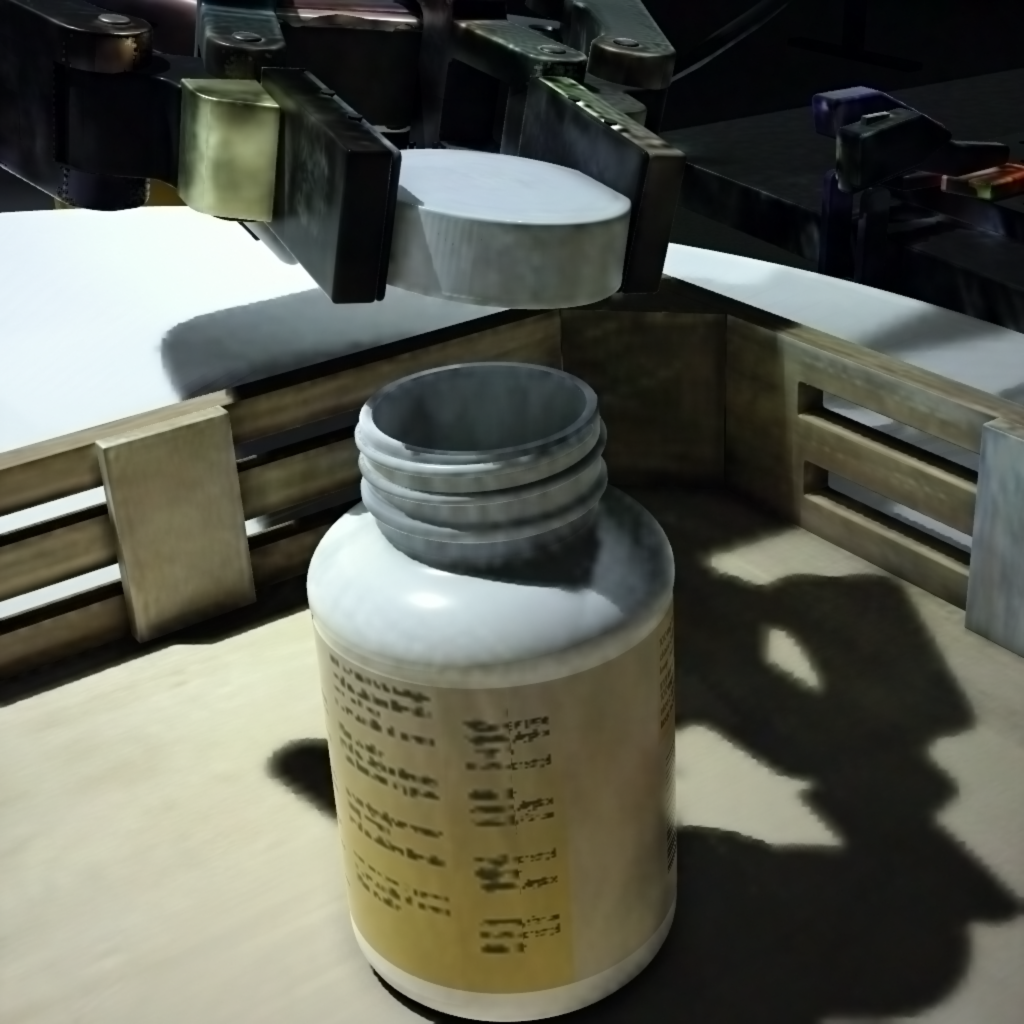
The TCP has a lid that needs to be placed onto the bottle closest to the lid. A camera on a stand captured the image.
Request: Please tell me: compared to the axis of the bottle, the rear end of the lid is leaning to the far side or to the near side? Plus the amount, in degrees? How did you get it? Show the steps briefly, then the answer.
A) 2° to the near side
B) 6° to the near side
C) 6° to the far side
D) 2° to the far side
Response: If it were straight, the lid would be seen about 72° from end-on
It's seen about 74° from end-on
Its rear end leans 74 - 72 = 2° to the far side, so its bottom points to the near side
=> D

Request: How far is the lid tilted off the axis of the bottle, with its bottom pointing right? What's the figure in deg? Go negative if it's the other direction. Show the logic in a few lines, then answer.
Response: Bottom at (482, 263)
10 mm back along its center line: (490, 194)
If it were straight, that would be at (477, 194)
The difference has a component of 12.9 px right
At about 7.16 px/mm, that's 12.9 / 7.16 = 1.8 mm
Its rear end leans asin(1.8 / 10) = 10° that way, so its bottom points left
=> -10

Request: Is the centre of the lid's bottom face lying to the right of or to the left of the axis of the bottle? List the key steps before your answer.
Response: Bottom at (482, 263), bottle at (480, 406)
Gap along the axis ≈ 19.7 mm
Pushed straight on, it lands at (490, 391)
Its miss has a component of 11.6 px right
Scale that way ≈ 6.82 px/mm
Offset = 11.6 / 6.82 = 1.7 mm
=> right

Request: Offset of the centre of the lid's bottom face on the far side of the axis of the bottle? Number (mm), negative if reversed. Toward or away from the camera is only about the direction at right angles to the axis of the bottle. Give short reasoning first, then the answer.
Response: Bottom at (482, 263), bottle at (480, 406)
Gap along the axis ≈ 19.7 mm
Pushed straight on, it lands at (490, 391)
Its miss has a component of 13.7 px to the far side
Scale that way ≈ 2.65 px/mm
Offset = 13.7 / 2.65 = 5.2 mm
=> 5.2
